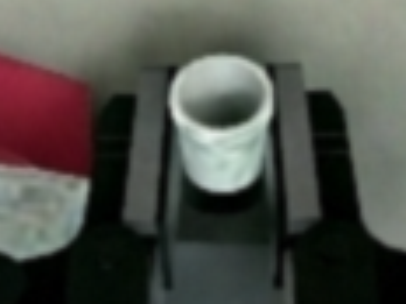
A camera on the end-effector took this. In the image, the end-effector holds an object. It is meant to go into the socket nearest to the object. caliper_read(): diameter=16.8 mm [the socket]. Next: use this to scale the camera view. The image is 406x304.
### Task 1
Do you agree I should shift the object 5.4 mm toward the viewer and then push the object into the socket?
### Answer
Not yet. That move goes the wrong way. Tilt the object's rear end 22° away from the viewer, pivoting on its leading end. Shift the object 5.4 mm away from the viewer. Then slide it straight in.
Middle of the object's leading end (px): (223, 162)
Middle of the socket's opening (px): (222, 189)
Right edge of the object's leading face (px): (263, 161)
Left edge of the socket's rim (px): (179, 189)
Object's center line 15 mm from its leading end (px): (222, 116)
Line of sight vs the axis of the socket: 53°
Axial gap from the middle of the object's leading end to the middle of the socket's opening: 10.2 mm
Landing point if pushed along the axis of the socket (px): (223, 205)
